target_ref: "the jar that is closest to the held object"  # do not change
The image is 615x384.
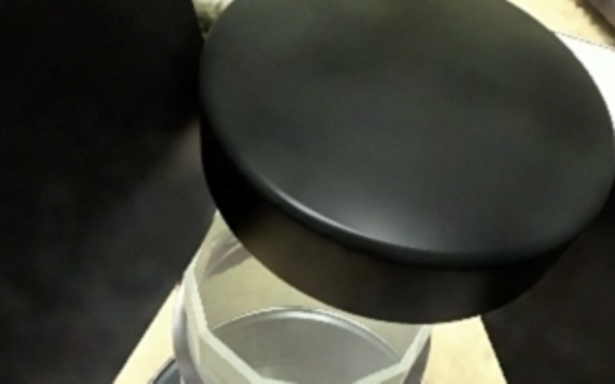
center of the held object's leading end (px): (391, 137)
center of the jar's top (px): (318, 262)
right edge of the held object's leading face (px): (569, 188)
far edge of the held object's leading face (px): (415, 32)
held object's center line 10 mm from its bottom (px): (409, 85)
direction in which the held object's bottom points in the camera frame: [-0.18, 0.71, 0.68]
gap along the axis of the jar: 31.7 mm
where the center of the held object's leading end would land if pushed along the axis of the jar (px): (350, 273)
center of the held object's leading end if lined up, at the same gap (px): (350, 124)
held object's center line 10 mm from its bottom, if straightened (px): (409, 78)
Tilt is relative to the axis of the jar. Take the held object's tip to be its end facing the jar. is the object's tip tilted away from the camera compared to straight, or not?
yes
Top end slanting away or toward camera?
toward
